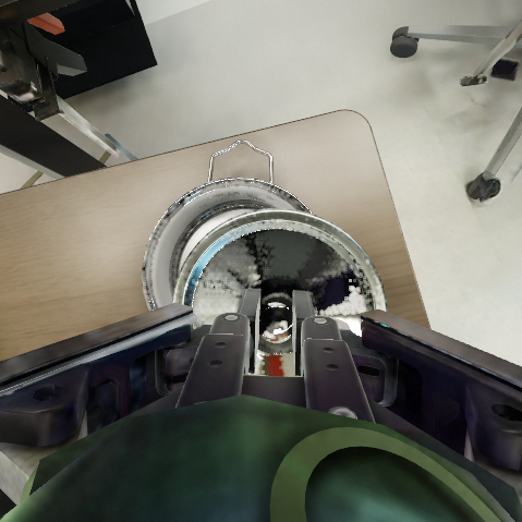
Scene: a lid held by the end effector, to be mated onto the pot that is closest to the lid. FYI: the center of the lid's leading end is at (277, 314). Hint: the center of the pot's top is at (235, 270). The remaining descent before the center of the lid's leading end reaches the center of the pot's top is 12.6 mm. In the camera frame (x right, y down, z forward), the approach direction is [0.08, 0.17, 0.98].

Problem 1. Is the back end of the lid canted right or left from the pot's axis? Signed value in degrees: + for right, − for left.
-1

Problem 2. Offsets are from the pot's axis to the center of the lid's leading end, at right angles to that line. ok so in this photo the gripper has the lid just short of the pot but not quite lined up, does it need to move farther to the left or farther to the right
farther to the left

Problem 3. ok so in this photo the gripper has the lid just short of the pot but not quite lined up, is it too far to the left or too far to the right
too far to the right

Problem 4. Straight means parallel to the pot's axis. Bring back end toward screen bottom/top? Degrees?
Toward screen top, 16°

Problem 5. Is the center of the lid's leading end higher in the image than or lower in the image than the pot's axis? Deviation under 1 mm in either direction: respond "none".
Lower

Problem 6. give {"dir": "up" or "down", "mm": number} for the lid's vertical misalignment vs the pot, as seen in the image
{"dir": "down", "mm": 21.3}
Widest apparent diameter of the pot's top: 196 px
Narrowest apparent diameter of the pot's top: 190 px
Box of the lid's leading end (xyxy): [188, 223, 370, 400]
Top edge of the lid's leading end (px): (275, 223)
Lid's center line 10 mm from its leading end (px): (275, 321)
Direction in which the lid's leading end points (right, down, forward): [0.09, -0.10, 0.99]
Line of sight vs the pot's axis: 9°
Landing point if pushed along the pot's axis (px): (278, 312)
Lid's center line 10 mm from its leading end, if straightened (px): (276, 315)
